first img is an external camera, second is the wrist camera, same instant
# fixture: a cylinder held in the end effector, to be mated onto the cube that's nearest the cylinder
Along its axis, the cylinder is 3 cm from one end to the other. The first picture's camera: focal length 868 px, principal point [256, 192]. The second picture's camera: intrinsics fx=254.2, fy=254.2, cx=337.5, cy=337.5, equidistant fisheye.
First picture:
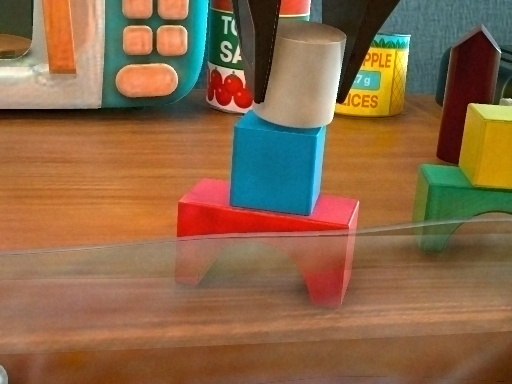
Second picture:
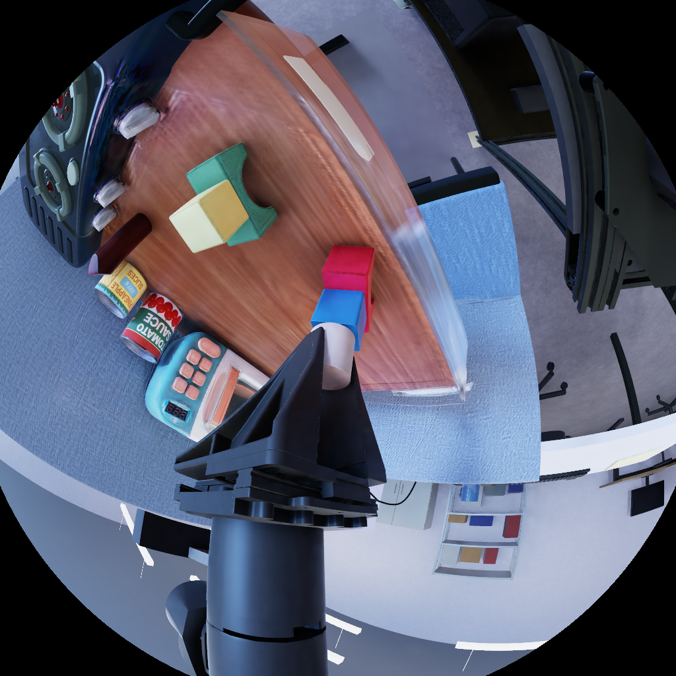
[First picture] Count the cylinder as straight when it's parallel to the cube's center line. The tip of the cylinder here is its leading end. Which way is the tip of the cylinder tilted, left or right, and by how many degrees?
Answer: Left, 3 degrees
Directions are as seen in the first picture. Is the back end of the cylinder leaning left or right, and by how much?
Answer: Right, 3°
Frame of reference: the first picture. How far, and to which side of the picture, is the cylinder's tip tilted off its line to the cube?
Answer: 3° to the left
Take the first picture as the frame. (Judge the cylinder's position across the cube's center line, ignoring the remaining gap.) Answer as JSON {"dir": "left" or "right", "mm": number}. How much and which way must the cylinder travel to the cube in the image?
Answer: {"dir": "left", "mm": 3.4}
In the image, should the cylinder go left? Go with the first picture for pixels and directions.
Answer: Yes
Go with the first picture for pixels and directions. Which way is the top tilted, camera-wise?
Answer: Toward the camera.
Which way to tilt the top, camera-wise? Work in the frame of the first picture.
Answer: Away from the camera.
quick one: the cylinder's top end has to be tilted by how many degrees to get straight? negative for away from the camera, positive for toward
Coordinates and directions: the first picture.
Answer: -7°
